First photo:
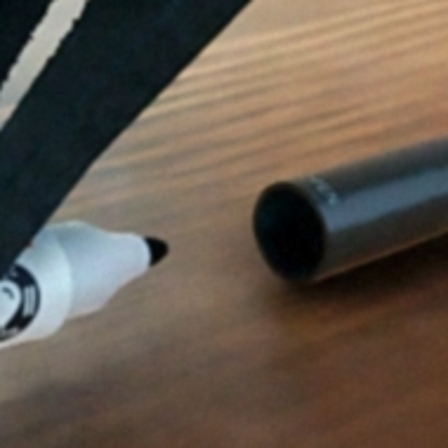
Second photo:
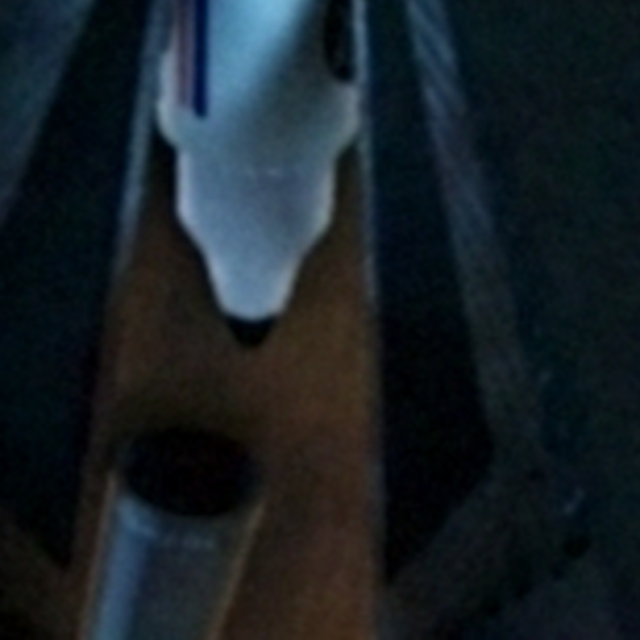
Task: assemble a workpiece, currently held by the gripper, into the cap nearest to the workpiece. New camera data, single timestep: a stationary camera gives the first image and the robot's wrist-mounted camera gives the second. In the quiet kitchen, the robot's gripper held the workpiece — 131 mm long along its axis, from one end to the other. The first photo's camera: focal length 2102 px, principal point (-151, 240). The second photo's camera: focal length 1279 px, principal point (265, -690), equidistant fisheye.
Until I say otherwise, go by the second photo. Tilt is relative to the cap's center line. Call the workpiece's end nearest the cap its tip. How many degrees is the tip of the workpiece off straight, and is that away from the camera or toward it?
6.6°, away from the camera
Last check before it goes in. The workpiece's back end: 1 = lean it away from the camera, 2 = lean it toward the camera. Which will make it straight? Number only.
1
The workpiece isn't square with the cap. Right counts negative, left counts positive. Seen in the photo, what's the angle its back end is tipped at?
7.8°
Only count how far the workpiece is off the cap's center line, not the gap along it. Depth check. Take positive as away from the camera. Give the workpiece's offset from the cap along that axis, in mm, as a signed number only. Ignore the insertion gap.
-2.8
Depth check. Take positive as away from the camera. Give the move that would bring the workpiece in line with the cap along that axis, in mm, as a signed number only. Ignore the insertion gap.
+2.8
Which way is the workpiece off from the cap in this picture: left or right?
right
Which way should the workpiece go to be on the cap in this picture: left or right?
left
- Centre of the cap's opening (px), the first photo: (290, 233)
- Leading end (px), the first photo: (165, 247)
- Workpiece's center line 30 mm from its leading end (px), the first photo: (15, 281)
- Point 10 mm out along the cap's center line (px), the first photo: (239, 249)
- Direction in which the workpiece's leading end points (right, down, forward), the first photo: [0.75, -0.15, 0.64]
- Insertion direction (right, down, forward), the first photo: [0.83, -0.24, 0.51]
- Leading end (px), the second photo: (250, 346)
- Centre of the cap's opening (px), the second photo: (190, 471)
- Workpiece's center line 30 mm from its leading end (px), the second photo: (259, 94)
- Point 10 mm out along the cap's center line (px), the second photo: (207, 407)
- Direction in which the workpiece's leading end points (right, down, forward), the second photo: [-0.03, 1.00, -0.03]
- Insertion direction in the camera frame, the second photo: [-0.18, 0.98, -0.12]
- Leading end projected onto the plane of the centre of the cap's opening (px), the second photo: (211, 494)
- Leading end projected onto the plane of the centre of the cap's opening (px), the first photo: (276, 212)
